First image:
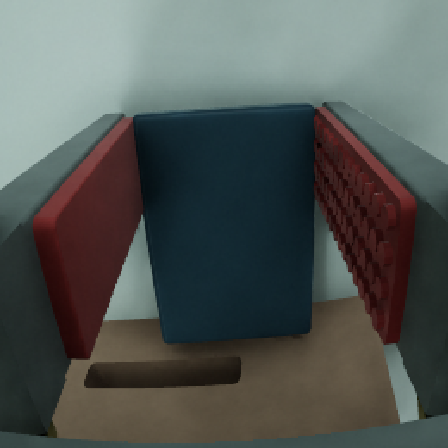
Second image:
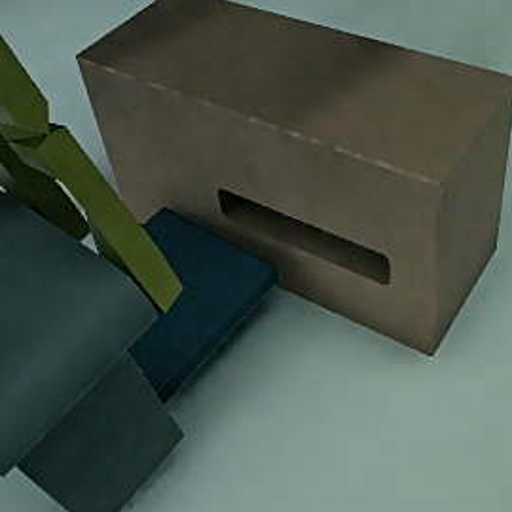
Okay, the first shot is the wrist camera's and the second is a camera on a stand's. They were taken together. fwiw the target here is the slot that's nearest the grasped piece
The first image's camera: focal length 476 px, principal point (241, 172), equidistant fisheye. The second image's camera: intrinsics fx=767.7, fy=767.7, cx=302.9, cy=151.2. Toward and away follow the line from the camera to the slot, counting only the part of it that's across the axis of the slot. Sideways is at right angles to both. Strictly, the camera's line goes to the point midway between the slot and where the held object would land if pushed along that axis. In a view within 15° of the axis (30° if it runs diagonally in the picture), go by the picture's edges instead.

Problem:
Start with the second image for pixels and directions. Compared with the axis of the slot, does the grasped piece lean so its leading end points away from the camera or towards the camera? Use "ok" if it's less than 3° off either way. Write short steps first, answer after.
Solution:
If it were straight, the grasped piece would be seen about 61° from end-on
It's seen about 71° from end-on
Its back end leans 71 - 61 = 10° away from the camera, so its leading end points towards the camera
=> Towards

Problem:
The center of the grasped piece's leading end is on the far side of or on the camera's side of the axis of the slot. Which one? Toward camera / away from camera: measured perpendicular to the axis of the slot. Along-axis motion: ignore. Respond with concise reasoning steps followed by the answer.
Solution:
The second image: leading end at (220, 238), slot at (299, 235)
The first image: leading end at (237, 336), slot at (159, 373)
Let g be the gap along the axis, d the offset away from the second image's camera, and s the offset to the right in the second image
s ≈ -13.0 mm
In the second image it looks 12.9 mm out along the axis: 0.84 g + 0.55 d + 0.03 s = 12.9
In the first image it looks 23.2 mm across the axis (right is positive): 0.88 d - 0.48 s = 23.2
Solving: g = 3.2 mm, d = 19.3 mm
=> Far side

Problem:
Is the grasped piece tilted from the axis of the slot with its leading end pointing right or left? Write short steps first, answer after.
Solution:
Leading end at (220, 238)
10 mm back along its center line: (190, 268)
If it were straight, that would be at (193, 266)
The difference has a component of 1.6 px left
At about 4.33 px/mm, that's 1.6 / 4.33 = 0.4 mm
Its back end leans asin(0.4 / 10) = 2° that way, so its leading end points right
=> Right

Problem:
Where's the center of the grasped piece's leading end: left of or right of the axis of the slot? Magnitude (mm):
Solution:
13.0 mm left

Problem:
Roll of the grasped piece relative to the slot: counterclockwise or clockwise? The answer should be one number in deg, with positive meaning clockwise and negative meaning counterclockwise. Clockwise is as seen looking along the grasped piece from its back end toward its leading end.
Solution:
-7

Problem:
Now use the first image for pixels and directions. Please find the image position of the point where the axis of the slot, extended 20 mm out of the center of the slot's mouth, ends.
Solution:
(136, 323)

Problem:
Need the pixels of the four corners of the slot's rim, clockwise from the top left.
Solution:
(91, 362), (241, 355), (240, 383), (82, 387)

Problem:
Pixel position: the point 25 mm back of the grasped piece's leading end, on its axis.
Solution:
(232, 258)

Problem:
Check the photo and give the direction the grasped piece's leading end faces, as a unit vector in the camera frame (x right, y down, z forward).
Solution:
[0.05, 0.94, 0.34]

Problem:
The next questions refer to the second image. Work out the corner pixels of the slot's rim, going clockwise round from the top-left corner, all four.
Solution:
(216, 186), (390, 257), (390, 288), (222, 216)

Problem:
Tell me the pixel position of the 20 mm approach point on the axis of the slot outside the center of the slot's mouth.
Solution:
(246, 298)

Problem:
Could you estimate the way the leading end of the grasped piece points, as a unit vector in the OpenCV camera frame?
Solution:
[0.63, -0.62, 0.46]

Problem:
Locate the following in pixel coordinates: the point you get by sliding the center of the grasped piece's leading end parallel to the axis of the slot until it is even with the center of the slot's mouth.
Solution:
(228, 230)

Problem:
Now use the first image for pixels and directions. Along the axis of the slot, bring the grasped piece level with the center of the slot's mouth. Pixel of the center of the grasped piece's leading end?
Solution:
(239, 343)

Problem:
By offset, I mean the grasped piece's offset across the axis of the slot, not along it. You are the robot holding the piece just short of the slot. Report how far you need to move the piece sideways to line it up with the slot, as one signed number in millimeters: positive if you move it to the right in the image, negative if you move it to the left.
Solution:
-23.3 mm
